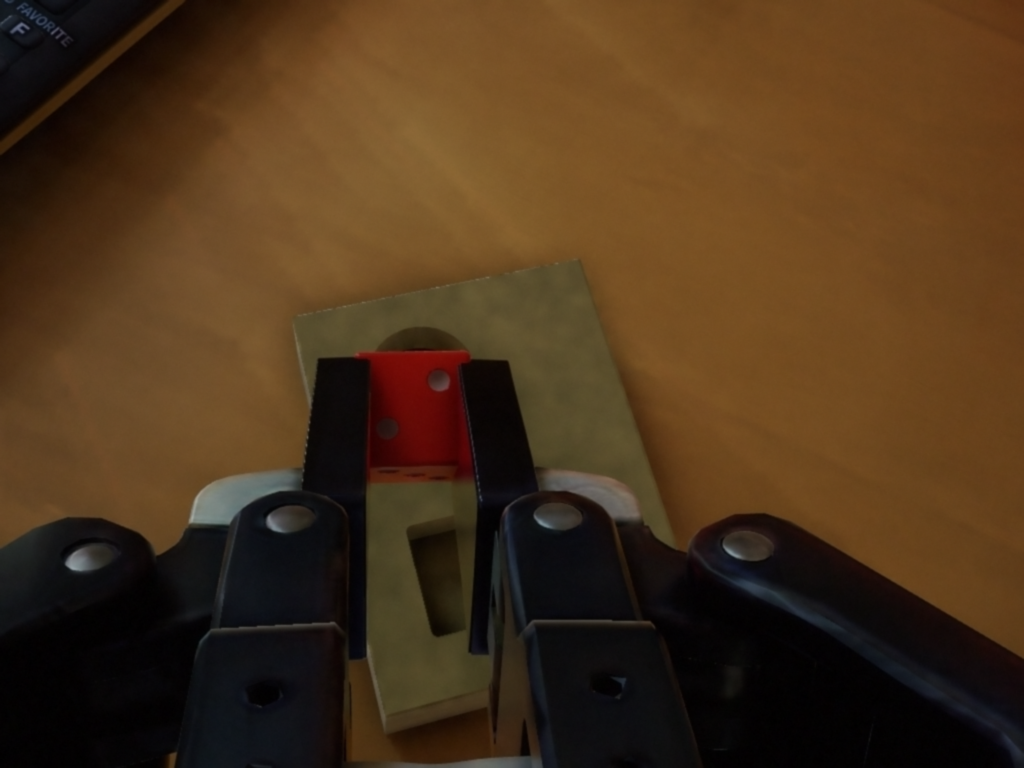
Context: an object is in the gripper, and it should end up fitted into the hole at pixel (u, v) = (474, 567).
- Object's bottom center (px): [412, 429]
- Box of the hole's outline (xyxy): [404, 500, 545, 638]
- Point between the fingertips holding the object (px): [412, 425]
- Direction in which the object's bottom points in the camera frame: [-0.09, 0.23, 0.97]
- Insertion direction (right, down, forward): [-0.10, 0.39, 0.92]
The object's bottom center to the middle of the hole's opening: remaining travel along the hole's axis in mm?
Unclear when looking along the axis: about 15 to 36 mm. A side view would settle it.
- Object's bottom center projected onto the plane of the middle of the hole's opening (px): [407, 496]
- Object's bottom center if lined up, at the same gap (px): [490, 512]
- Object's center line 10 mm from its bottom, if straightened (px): [414, 403]
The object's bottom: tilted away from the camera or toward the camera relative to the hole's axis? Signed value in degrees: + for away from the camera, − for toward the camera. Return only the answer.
10
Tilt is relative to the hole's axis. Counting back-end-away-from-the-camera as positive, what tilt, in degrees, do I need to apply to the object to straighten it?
10 degrees
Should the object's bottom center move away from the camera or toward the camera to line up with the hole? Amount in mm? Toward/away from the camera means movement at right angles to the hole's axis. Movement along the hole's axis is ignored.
Toward, 10 mm
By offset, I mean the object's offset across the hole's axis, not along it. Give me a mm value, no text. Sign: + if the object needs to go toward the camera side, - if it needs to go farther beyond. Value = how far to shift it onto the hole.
10
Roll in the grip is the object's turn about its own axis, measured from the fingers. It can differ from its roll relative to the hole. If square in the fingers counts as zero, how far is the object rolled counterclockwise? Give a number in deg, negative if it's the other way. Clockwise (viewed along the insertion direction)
1
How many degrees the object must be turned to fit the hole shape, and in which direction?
13° counterclockwise
